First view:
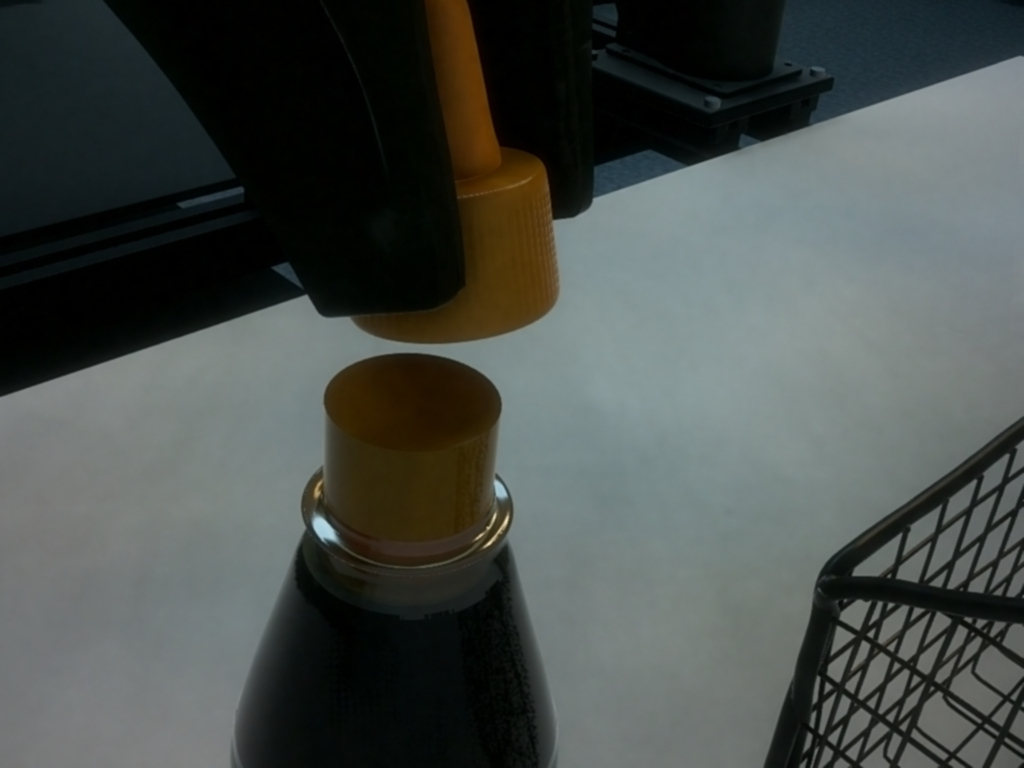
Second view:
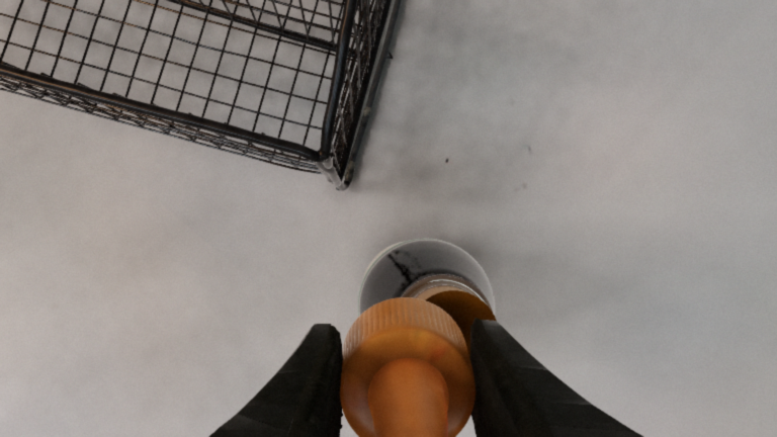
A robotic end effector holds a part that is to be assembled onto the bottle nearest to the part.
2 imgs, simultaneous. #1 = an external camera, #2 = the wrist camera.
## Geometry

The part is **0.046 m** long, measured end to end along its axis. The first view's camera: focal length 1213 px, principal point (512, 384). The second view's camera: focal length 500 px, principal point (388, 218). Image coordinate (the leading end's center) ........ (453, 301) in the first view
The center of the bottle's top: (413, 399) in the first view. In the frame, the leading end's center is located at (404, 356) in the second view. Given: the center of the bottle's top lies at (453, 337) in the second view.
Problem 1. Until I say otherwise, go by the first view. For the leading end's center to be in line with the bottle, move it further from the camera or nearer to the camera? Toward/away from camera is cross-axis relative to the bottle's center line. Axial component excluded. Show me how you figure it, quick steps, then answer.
The first view: leading end at (453, 301), bottle at (413, 399)
The second view: leading end at (404, 356), bottle at (453, 337)
Let g be the gap along the axis, d the offset away from the first view's camera, and s the offset to the right in the first view
s ≈ 5.0 mm
In the first view it looks 14.6 mm out along the axis: 0.83 g + 0.55 d - 0.01 s = 14.6
In the second view it looks -12.5 mm across the axis (right is positive): -0.99 d + 0.15 s = -12.5
Solving: g = 8.8 mm, d = 13.4 mm
Answer: Nearer

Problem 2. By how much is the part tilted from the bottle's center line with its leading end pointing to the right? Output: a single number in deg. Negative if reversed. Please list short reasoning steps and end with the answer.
Leading end at (453, 301)
10 mm back along its center line: (447, 237)
If it were straight, that would be at (458, 240)
The difference has a component of 10.7 px to the left
At about 6.98 px/mm, that's 10.7 / 6.98 = 1.5 mm
Its back end leans asin(1.5 / 10) = 9° that way, so its leading end points to the right
Answer: 9

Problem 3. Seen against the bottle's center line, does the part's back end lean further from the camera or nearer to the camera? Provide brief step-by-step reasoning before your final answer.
If it were straight, the part would be seen about 61° from end-on
It's seen about 69° from end-on
Its back end leans 69 - 61 = 8° further from the camera, so its leading end points nearer to the camera
Answer: Further

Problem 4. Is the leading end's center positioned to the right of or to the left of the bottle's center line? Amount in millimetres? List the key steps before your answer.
Leading end at (453, 301), bottle at (413, 399)
Gap along the axis ≈ 8.7 mm
Pushed straight on, it lands at (450, 352)
Its miss has a component of 34.2 px to the right
Scale that way ≈ 6.84 px/mm
Offset = 34.2 / 6.84 = 5.0 mm
Answer: 5.0 mm right
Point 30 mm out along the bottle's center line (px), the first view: (423, 205)
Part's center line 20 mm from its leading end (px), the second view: (408, 395)
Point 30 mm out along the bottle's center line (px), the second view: (476, 362)
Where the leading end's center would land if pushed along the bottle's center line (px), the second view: (402, 349)
